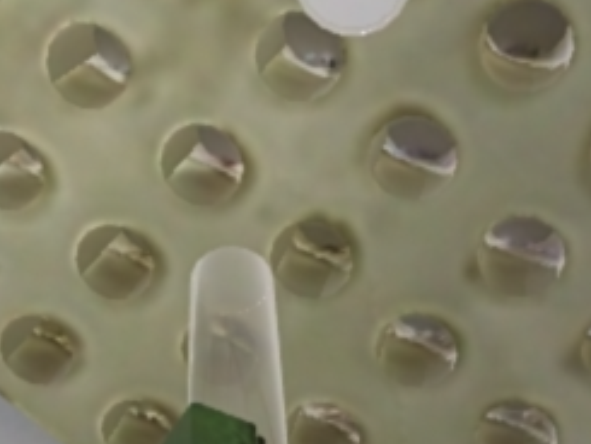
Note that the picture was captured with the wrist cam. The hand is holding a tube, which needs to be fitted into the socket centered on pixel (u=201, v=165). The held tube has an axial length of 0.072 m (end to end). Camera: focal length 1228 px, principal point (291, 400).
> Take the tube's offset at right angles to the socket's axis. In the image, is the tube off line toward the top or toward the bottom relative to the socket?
Toward the bottom

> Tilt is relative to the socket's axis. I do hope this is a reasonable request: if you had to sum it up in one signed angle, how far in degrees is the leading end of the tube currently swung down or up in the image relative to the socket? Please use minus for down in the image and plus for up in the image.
+10°

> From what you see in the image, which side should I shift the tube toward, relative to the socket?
The left

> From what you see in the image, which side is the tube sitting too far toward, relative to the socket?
The right

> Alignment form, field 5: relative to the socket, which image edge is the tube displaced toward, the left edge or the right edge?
Right edge

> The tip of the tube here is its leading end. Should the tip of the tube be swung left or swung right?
It should be swung right.

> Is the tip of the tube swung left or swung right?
It's swung left.
